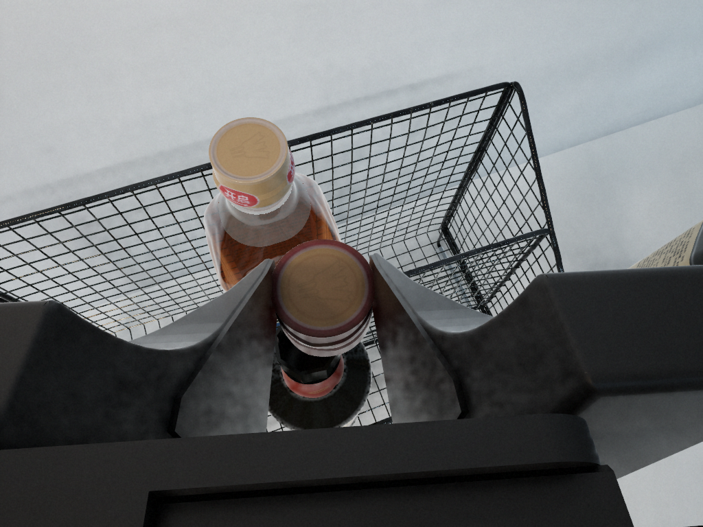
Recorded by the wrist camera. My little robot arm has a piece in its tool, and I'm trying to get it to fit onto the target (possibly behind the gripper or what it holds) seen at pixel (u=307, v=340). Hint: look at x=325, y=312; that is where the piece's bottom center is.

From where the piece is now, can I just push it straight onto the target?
No. Swing the piece's top 2° down in the image, pivoting on its bottom. Move the piece 7.8 mm left and 4.0 mm down in the image. Then push it straight on.
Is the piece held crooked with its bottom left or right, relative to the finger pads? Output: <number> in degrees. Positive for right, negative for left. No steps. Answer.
+1
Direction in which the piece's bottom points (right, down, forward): [-0.01, 0.42, 0.91]
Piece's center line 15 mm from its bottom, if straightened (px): x=324, y=298
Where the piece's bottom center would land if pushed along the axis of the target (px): x=327, y=330
